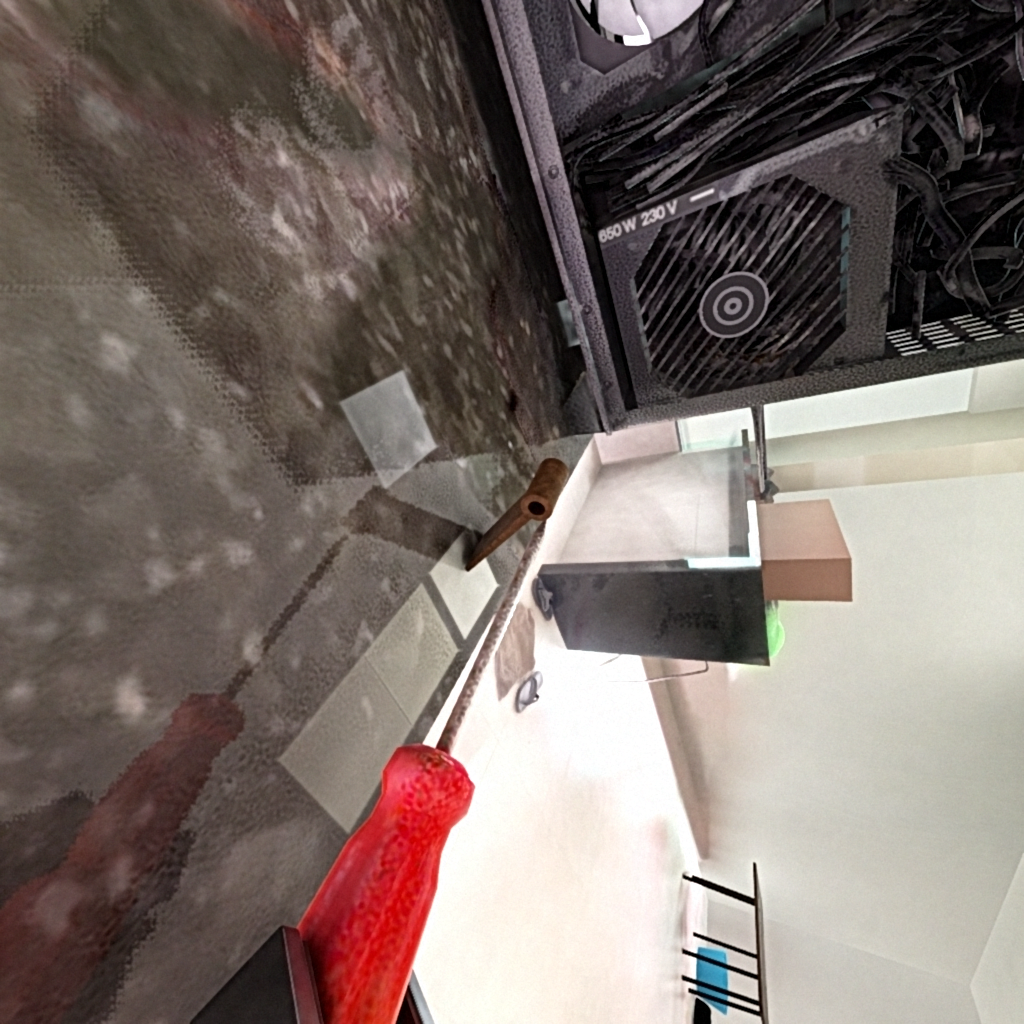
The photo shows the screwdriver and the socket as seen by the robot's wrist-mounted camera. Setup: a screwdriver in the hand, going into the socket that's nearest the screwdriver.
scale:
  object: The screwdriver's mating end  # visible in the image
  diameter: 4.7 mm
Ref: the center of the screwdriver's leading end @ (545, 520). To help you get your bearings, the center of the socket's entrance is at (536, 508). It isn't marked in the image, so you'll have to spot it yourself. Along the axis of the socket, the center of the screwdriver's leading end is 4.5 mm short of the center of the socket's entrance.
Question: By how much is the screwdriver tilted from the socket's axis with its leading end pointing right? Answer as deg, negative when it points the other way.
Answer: 0.5
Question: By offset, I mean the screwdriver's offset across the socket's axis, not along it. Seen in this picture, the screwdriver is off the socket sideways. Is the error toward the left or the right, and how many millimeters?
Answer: Toward the right, 5 mm
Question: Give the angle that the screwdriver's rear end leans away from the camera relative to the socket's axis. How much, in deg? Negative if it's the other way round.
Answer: 4.4
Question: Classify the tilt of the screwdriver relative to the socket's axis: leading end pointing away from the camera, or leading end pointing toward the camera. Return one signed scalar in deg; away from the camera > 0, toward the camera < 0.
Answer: -4.4
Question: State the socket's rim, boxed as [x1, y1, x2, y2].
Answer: [527, 501, 545, 515]
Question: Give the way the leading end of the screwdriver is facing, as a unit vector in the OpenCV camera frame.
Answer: [0.36, -0.68, 0.64]
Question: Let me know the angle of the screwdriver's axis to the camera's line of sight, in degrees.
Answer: 49.5°
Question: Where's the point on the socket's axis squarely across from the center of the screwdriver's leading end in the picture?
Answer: (533, 515)
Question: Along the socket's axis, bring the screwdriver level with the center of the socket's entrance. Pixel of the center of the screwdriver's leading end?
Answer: (548, 513)
